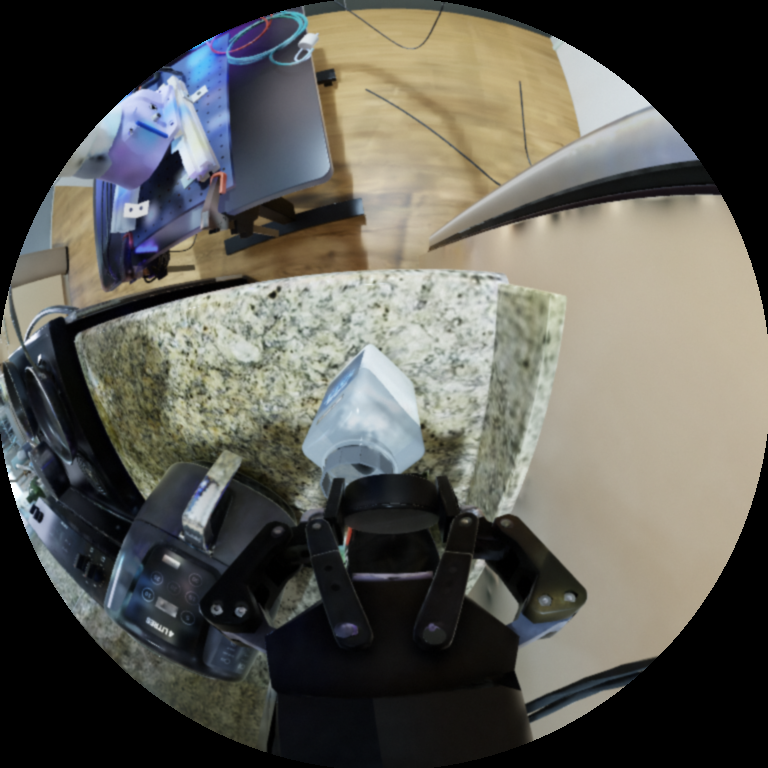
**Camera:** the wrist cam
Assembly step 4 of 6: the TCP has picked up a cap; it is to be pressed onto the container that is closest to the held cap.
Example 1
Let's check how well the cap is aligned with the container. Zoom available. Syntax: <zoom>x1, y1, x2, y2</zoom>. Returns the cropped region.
<zoom>270, 370, 500, 600</zoom>
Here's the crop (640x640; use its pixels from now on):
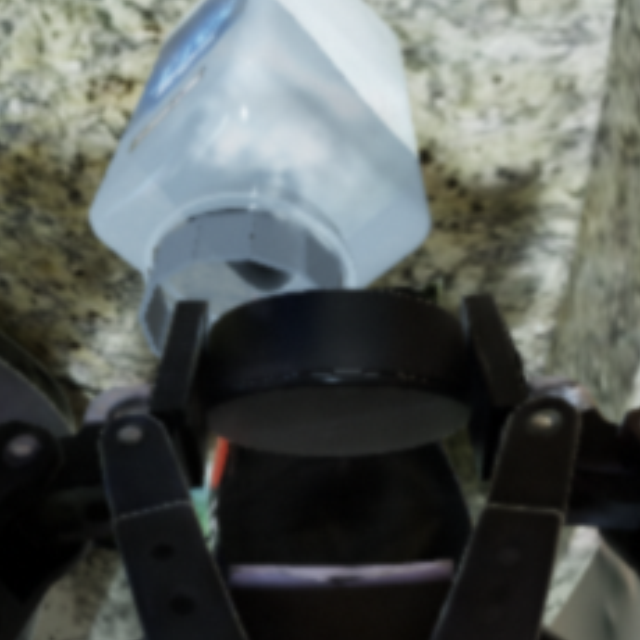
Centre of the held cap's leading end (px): (336, 343)
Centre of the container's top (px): (242, 331)
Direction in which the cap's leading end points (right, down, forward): [0.00, -0.70, 0.72]
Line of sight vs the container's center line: 48 degrees
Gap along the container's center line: 12.2 mm
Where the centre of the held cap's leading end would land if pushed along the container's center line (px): (336, 303)
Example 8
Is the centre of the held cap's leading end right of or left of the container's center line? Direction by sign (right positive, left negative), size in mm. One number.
21.3
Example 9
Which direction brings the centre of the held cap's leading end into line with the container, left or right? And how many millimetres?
Left, 21.3 mm
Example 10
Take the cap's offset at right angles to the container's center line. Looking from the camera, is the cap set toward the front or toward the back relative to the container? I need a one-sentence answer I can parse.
It is set toward the front.
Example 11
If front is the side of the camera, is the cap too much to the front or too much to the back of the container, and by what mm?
Too much to the front, 11.6 mm.
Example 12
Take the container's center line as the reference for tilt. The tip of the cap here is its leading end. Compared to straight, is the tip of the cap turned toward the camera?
Yes
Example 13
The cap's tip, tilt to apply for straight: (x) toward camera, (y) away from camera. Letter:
y
